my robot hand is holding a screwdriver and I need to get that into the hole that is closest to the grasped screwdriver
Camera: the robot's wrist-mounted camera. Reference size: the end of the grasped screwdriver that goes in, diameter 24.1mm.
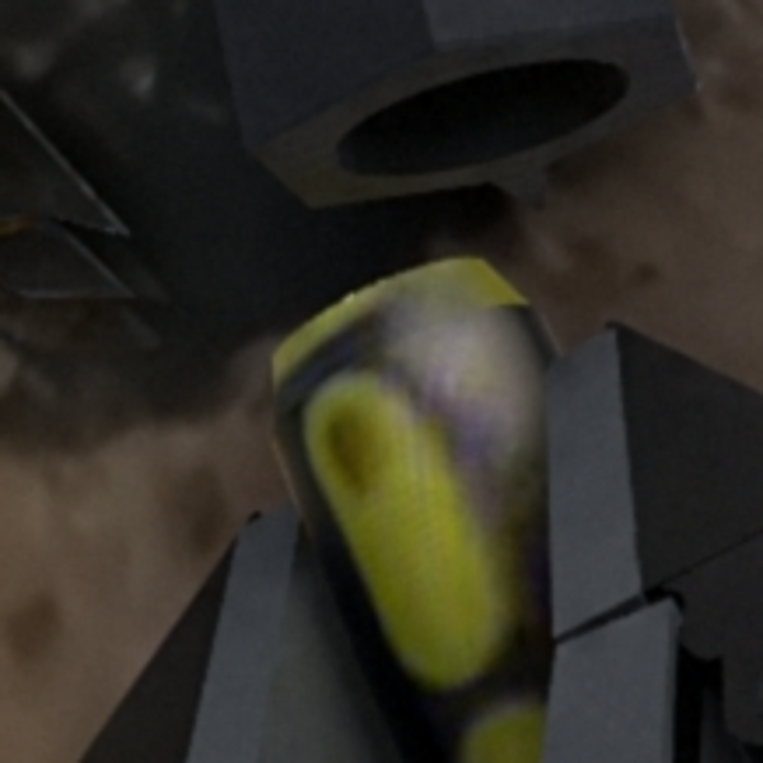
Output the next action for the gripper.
Swing the screwdriver's back end 10° to the left, pivoting on its leading end. Shift the screwdriver 12.2 mm to the right and 7.2 mm nearer to the camera. Then push it straight in.
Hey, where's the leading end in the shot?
(373, 297)
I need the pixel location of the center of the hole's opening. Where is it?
(482, 120)
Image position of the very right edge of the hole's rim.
(631, 81)
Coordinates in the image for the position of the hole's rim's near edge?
(475, 73)
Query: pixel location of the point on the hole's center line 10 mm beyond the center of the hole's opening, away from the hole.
(515, 240)
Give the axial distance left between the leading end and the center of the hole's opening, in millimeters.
9.8
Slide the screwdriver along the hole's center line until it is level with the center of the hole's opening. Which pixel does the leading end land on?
(345, 182)
